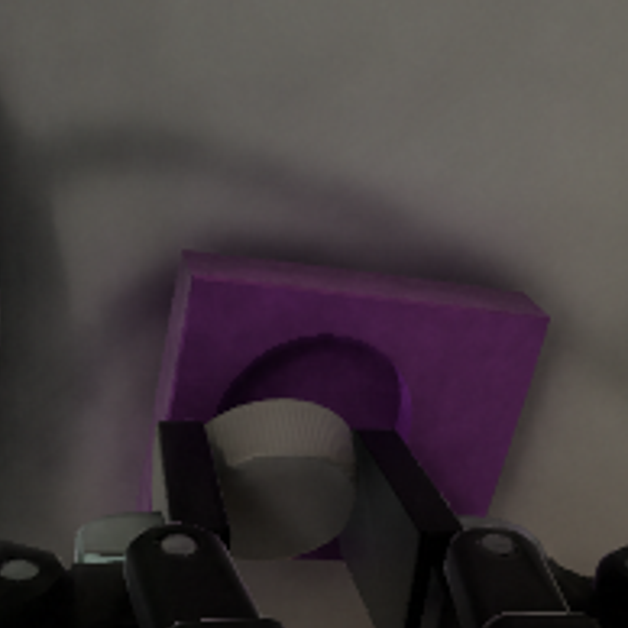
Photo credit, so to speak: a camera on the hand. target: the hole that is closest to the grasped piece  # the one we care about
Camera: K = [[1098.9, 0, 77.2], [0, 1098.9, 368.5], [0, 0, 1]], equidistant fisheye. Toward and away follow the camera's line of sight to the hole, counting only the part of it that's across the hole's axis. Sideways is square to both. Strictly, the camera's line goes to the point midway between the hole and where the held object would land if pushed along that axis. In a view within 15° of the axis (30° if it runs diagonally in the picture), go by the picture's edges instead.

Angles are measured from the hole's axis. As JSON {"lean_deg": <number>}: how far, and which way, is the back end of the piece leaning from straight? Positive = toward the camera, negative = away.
{"lean_deg": -15.7}
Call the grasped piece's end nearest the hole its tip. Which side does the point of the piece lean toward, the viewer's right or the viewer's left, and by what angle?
The viewer's right, 8.4°
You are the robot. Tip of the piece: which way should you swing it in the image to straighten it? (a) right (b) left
b
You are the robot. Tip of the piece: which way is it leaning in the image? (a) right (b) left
a
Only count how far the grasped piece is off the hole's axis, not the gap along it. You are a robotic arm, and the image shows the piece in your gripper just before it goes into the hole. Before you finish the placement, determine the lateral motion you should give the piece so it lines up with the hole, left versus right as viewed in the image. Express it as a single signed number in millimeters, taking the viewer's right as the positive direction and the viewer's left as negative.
+9 mm
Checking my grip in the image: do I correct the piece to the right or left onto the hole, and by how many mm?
Right, 9 mm
